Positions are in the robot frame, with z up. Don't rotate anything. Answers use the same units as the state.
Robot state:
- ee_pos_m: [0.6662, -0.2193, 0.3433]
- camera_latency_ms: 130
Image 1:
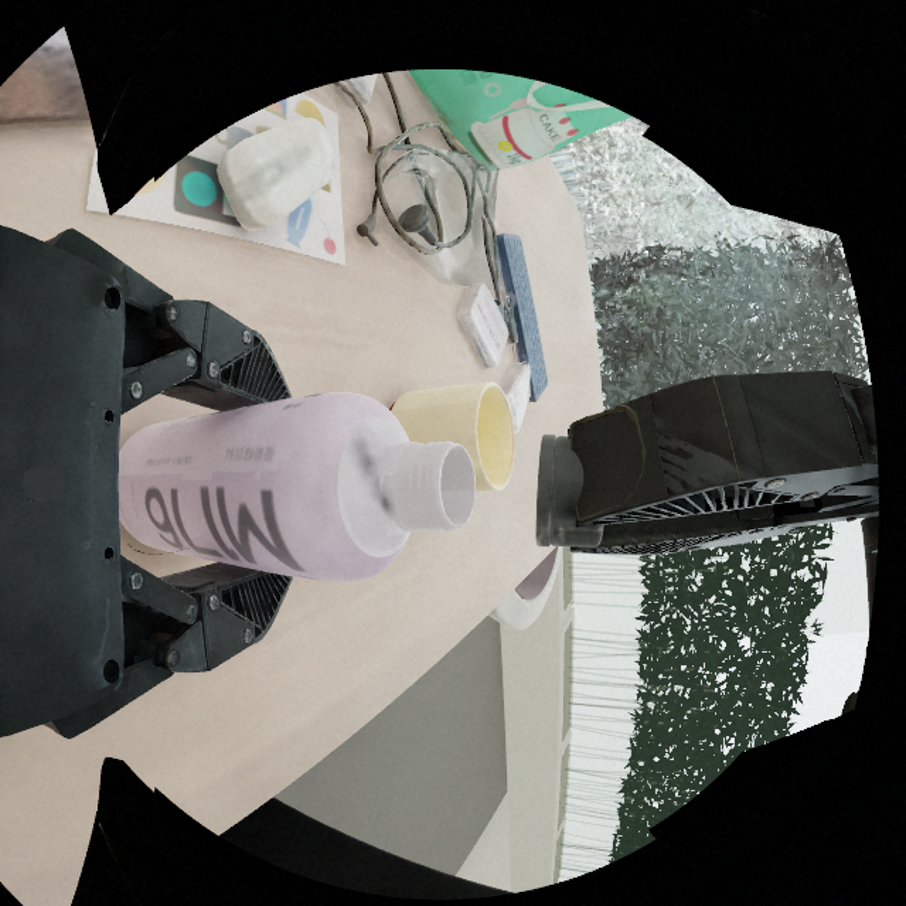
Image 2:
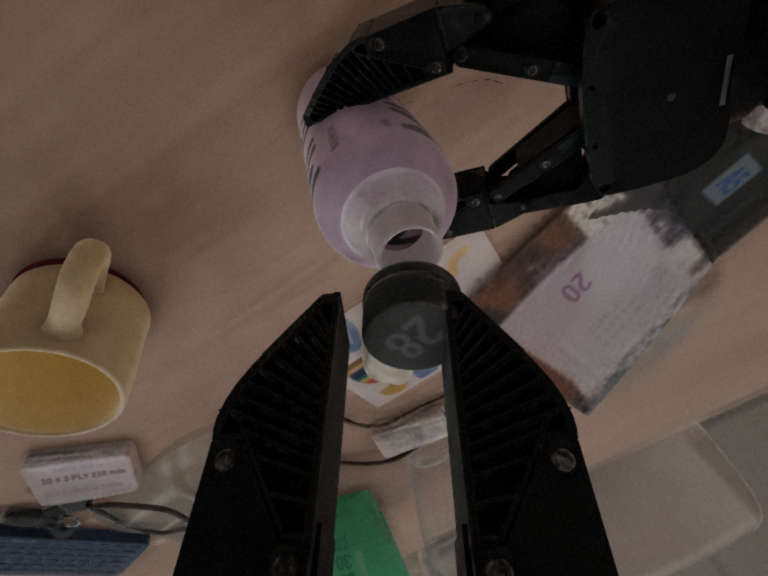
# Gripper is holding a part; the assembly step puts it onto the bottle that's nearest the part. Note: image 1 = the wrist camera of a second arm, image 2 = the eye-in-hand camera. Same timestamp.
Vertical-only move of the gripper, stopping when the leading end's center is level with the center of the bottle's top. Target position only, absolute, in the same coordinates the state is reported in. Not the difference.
[0.6662, -0.2193, 0.3212]
